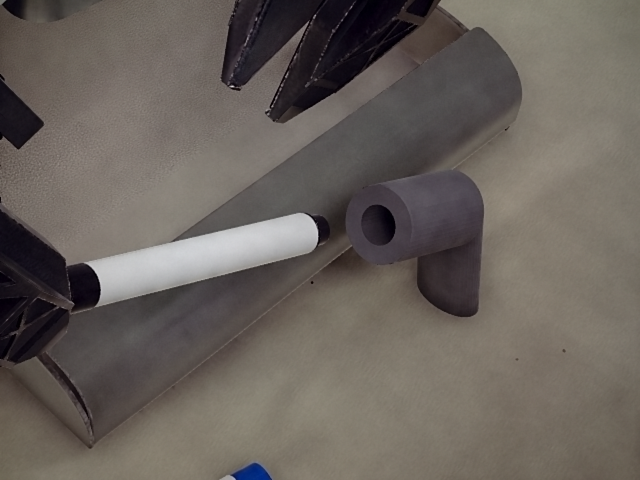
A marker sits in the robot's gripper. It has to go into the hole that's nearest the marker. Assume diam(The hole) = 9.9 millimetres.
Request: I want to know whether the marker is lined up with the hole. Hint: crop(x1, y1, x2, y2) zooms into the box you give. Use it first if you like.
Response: crop(200, 40, 450, 290)
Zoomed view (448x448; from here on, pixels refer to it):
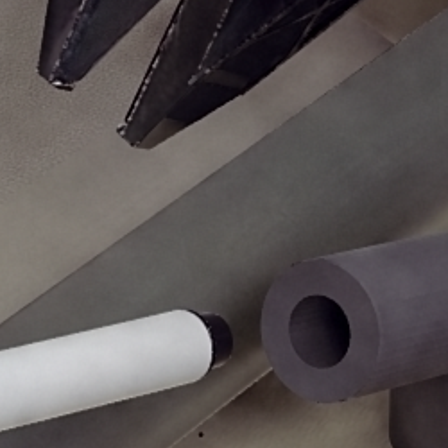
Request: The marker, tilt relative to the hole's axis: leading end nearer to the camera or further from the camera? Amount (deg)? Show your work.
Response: If it were straight, the marker would be seen about 37° from end-on
It's seen about 43° from end-on
Its rear end leans 43 - 37 = 6° further from the camera, so its leading end points nearer to the camera
=> nearer, 6 degrees
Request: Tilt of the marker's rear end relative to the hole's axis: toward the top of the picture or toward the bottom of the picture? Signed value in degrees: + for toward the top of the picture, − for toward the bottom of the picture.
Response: 0
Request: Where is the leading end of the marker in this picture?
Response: (213, 339)
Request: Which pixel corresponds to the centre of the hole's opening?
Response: (319, 331)
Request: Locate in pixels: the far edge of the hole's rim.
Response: (289, 338)
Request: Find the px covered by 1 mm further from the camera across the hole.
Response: 6.2
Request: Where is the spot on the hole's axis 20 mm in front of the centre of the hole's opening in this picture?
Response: (230, 352)
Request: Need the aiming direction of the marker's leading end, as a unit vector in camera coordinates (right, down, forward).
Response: [0.66, -0.16, 0.73]
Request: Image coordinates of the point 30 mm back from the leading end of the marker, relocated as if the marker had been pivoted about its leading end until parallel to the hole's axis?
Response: (66, 373)
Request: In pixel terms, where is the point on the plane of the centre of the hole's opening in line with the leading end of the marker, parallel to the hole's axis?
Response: (317, 315)
